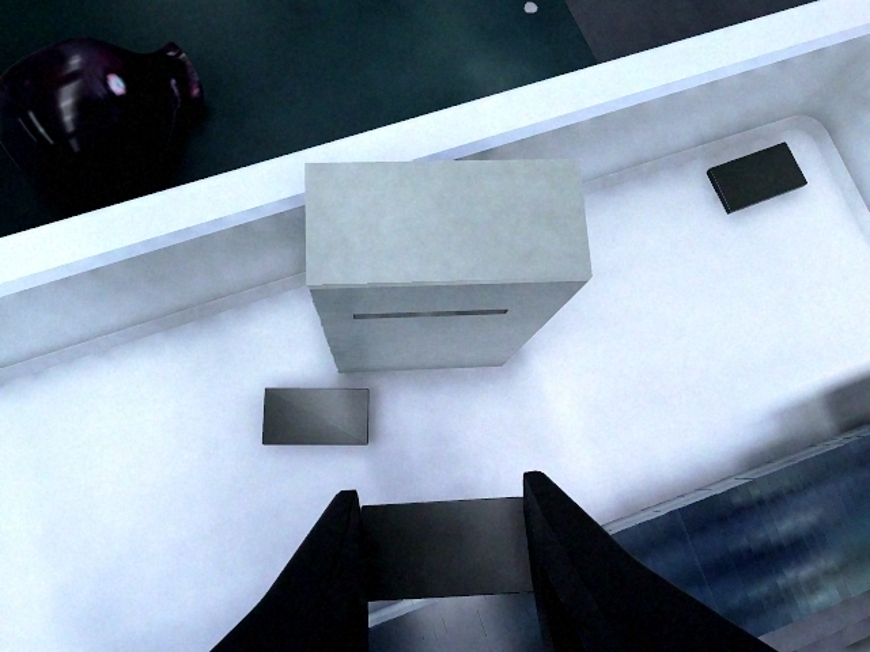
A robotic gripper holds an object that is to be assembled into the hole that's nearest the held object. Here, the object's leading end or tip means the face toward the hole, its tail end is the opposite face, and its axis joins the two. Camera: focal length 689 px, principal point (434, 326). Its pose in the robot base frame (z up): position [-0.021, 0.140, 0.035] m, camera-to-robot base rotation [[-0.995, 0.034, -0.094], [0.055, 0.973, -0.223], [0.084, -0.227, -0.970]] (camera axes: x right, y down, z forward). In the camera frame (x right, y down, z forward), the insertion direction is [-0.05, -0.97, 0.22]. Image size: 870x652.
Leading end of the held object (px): (443, 500)
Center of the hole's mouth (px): (431, 314)
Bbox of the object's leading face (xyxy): [360, 496, 527, 505]
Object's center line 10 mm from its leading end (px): (447, 562)
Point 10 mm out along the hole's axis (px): (433, 366)
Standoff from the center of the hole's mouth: 34.2 mm
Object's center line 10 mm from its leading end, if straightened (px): (447, 562)
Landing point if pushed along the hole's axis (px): (432, 305)
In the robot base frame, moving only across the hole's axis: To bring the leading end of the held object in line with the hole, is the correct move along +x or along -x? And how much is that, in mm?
0.2 mm -x
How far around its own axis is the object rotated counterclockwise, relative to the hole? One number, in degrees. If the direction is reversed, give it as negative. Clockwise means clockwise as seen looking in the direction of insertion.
5
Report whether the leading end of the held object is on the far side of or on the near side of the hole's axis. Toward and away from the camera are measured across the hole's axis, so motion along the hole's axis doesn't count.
Near side
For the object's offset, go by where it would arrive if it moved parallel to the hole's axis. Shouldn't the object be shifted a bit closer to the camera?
No
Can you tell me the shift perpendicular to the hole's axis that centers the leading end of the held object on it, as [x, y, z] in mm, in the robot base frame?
[-0.2, 0.0, -6.2]
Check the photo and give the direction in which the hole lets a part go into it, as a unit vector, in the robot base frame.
[0.00, -1.00, 0.00]
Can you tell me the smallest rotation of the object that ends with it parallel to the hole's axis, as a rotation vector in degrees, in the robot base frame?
[-1, 0, 0]
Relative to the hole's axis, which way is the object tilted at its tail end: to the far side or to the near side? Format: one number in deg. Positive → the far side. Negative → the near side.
-1
